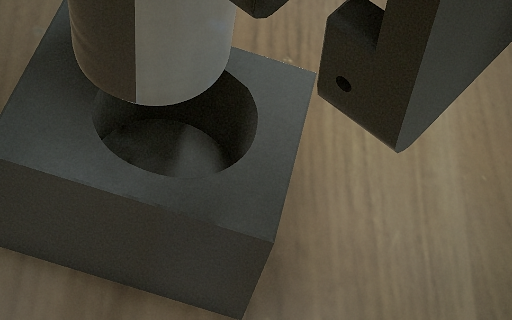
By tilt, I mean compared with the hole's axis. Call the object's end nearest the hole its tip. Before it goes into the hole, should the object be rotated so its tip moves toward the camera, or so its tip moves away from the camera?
It should be rotated so its tip moves toward the camera.

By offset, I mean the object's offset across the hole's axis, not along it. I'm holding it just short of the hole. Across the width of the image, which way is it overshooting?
To the left.

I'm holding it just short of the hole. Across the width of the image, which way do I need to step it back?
To the right.

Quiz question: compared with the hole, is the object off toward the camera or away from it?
Away from it

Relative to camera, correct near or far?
Near

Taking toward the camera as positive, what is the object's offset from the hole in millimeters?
-18.7 mm

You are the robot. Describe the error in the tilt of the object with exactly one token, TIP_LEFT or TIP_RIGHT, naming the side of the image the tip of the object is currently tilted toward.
TIP_RIGHT
